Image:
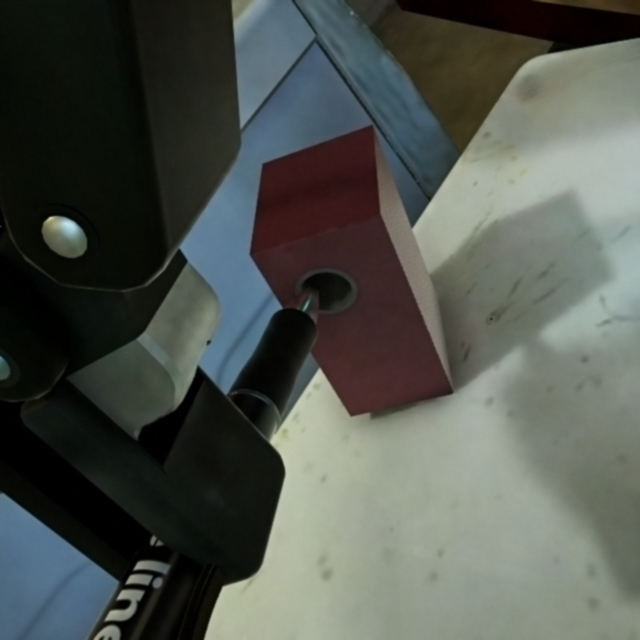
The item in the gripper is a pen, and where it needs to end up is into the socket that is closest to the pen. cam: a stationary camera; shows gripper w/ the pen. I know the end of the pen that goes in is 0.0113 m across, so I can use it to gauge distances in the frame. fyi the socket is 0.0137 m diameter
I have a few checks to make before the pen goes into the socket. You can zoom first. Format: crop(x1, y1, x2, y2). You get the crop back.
crop(160, 190, 430, 460)
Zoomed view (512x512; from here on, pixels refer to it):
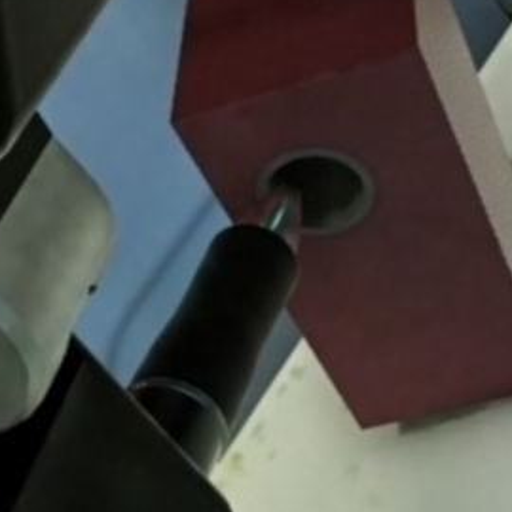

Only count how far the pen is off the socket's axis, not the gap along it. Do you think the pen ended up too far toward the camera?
Yes

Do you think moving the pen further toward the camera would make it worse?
Yes

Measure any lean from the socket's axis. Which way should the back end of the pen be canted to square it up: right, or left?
It should be canted right.

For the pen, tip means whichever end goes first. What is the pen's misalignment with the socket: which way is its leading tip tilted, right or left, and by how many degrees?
Right, 11 degrees

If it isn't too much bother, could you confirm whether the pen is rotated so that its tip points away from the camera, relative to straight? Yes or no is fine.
Yes

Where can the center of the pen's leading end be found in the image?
(289, 193)

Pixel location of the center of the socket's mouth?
(315, 193)

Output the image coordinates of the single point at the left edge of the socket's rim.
(265, 192)

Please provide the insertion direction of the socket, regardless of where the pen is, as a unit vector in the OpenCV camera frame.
[0.02, -0.72, 0.70]

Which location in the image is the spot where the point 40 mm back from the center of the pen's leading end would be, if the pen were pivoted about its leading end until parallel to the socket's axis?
(280, 446)

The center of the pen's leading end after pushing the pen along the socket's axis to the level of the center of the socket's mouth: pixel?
(290, 166)
